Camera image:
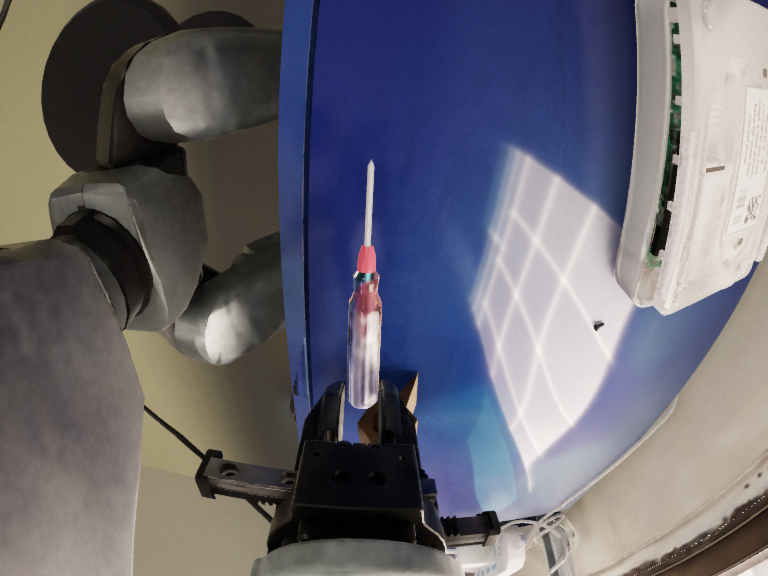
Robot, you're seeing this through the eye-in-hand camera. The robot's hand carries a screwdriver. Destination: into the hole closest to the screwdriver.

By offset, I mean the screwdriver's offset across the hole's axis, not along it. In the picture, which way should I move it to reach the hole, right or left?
right
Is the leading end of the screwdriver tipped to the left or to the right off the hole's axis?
left
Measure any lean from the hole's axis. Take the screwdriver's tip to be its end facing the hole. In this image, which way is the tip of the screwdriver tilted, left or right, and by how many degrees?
Left, 5 degrees
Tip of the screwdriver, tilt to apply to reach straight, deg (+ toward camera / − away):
-12°
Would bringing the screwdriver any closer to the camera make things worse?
Yes
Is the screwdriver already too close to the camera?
Yes
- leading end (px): (362, 402)
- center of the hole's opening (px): (387, 421)
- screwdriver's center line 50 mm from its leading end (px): (364, 324)
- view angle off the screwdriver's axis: 49°
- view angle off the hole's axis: 34°
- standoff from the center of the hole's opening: 25.7 mm
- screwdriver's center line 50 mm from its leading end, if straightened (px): (354, 336)
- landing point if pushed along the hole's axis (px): (365, 427)
